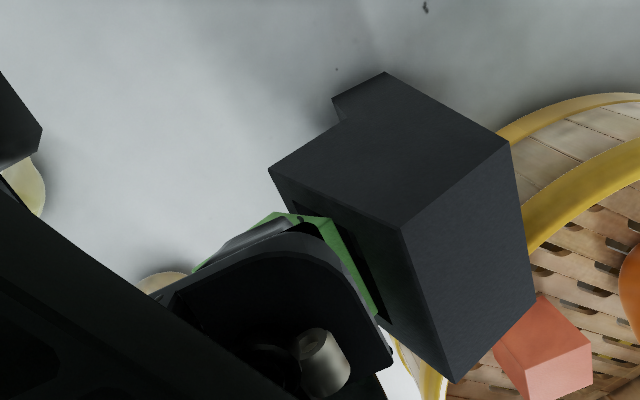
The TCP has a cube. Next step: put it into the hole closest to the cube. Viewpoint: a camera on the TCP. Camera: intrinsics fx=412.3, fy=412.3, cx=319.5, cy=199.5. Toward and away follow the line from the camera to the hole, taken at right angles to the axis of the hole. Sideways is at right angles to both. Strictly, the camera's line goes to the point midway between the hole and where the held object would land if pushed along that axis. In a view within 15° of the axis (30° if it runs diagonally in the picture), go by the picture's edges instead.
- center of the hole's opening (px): [340, 260]
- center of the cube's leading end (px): [324, 258]
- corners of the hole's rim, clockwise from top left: [290, 198], [354, 233], [394, 327], [330, 278]
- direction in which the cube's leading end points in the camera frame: [0.70, -0.54, 0.46]
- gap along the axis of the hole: 4 mm
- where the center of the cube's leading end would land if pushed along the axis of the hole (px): [333, 251]

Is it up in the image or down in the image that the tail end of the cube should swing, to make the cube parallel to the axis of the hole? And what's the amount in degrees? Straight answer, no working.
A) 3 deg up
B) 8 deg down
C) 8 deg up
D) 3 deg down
A

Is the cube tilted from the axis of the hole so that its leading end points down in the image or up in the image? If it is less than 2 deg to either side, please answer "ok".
up

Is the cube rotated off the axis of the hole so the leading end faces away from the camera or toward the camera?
away

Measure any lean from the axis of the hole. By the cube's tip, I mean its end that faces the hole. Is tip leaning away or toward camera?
away

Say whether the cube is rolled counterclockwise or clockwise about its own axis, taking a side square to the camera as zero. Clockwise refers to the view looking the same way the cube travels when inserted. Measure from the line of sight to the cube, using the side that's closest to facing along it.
clockwise

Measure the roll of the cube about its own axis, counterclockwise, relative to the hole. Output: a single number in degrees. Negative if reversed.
10

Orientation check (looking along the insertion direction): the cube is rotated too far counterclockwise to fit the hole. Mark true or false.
True
